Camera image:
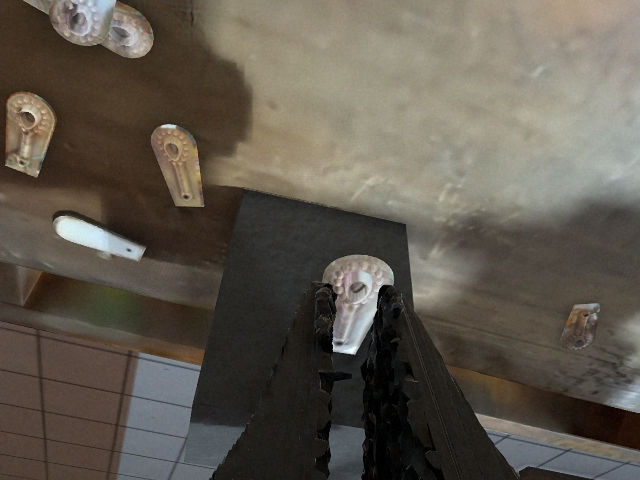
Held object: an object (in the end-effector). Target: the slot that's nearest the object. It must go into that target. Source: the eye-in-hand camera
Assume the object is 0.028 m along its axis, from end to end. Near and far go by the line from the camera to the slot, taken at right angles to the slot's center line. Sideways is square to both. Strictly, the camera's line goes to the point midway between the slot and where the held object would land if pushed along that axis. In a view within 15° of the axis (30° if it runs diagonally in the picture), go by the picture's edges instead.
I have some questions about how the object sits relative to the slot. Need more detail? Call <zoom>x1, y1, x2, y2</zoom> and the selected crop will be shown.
<zoom>190, 200, 410, 420</zoom>
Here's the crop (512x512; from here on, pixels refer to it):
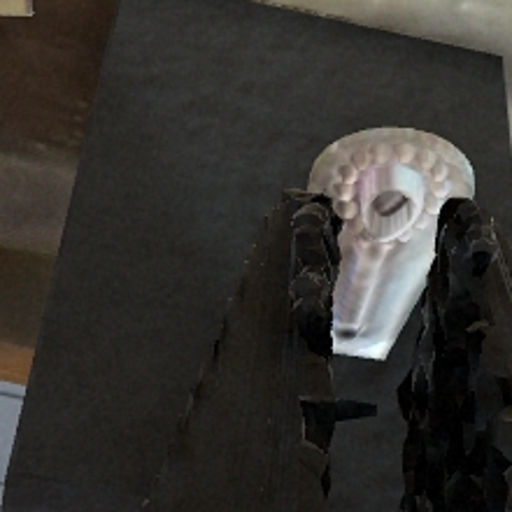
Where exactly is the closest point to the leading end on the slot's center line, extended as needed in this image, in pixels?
(352, 334)
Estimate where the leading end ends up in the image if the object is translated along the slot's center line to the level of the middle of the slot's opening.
(298, 423)
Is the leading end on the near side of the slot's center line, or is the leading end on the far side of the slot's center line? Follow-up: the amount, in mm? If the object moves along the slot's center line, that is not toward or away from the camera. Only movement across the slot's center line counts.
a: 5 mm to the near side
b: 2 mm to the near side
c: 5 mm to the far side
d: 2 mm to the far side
b
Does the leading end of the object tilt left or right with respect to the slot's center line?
right
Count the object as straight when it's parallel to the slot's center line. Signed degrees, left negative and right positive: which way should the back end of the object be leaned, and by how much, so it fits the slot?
+4°
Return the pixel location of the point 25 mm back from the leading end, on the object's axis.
(400, 163)
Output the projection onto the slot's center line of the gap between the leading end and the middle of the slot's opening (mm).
13 mm
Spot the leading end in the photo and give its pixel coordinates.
(336, 349)
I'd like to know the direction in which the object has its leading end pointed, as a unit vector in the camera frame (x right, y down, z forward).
[-0.16, 0.68, 0.71]
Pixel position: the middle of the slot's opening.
(314, 408)
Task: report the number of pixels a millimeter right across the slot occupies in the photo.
10.7
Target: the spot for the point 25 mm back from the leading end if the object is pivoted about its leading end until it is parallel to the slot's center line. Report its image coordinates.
(427, 169)
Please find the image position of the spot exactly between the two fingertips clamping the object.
(374, 251)
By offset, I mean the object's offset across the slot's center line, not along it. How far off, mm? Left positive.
1 mm
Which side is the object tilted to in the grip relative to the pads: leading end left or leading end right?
left
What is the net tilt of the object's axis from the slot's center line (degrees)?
5°
